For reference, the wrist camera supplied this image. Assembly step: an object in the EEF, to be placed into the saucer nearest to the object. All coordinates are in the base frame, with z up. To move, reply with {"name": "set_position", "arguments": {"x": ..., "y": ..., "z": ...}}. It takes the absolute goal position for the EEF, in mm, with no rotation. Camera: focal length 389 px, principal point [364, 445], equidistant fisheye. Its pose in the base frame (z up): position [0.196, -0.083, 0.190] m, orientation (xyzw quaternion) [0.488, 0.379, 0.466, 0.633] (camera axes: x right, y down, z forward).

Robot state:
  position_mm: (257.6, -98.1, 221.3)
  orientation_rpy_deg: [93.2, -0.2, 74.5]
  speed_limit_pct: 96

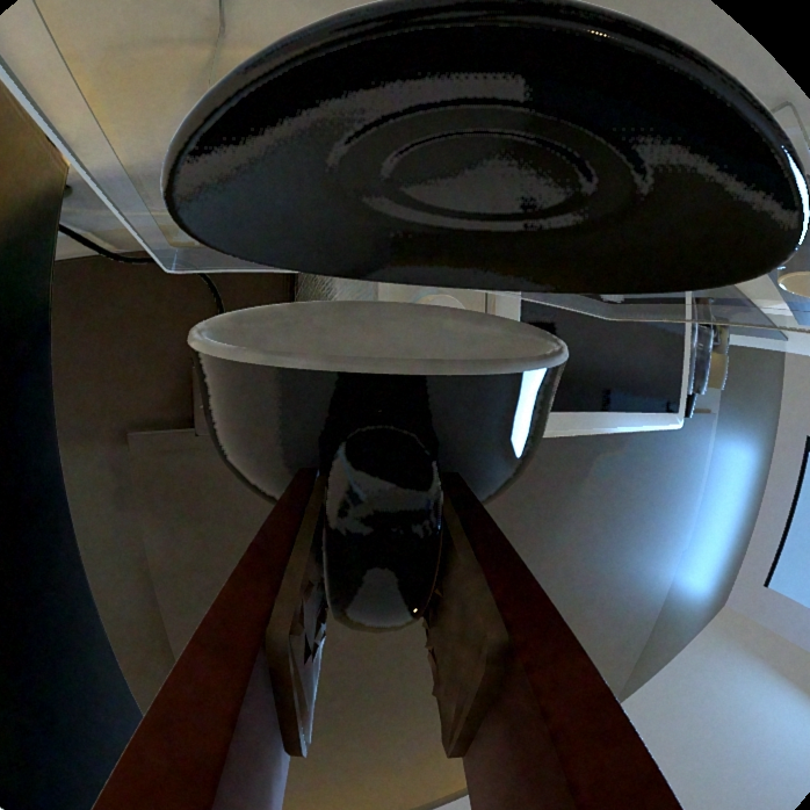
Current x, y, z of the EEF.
(257.6, -98.1, 221.3)

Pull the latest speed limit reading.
96%

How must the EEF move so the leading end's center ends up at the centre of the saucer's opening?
{"name": "set_position", "arguments": {"x": 249.4, "y": -67.6, "z": 201.9}}
